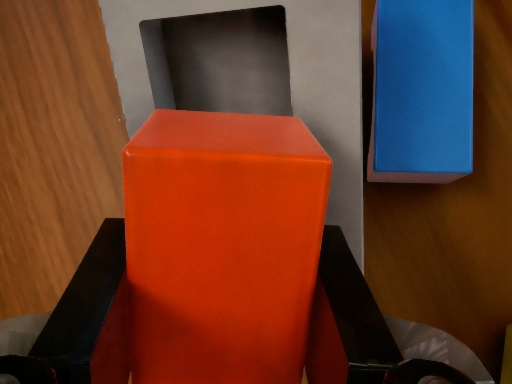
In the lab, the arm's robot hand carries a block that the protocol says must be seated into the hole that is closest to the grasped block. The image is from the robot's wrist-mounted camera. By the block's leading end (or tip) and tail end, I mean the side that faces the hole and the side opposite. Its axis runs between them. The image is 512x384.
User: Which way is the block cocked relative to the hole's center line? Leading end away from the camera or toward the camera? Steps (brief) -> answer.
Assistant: If it were straight, the block would be seen about 31° from end-on
It's seen about 28° from end-on
Its tail end leans 31 - 28 = 3° toward the camera, so its leading end points away from the camera
Answer: Away
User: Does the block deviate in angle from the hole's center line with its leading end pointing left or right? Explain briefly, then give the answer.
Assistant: Leading end at (222, 245)
20 mm back along its center line: (220, 298)
If it were straight, that would be at (208, 301)
The difference has a component of 10.4 px right
At about 5.53 px/mm, that's 10.4 / 5.53 = 1.9 mm
Its tail end leans asin(1.9 / 20) = 5° that way, so its leading end points left
Answer: Left
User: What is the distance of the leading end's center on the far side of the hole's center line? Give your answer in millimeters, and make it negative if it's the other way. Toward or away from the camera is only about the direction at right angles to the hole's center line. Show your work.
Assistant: Leading end at (222, 245), hole at (229, 155)
Gap along the axis ≈ 9.8 mm
Pushed straight in, it lands at (227, 225)
Its miss has a component of 67.7 px away from the camera
Scale that way ≈ 3.87 px/mm
Offset = 67.7 / 3.87 = 17.5 mm
Answer: 17.5
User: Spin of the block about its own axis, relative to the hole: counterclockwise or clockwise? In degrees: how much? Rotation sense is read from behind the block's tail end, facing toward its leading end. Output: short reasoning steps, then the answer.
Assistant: Across its leading end, its midline runs from (155, 243) to (287, 247)
Matched to the hole, that would run from (157, 253) to (287, 237)
So it's rolled about 10° clockwise
Answer: 10° clockwise
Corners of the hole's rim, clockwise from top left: (137, 20), (285, 4), (303, 264), (187, 272)
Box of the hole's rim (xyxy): [137, 4, 303, 272]
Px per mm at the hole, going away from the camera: 4.1
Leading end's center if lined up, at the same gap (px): (224, 170)
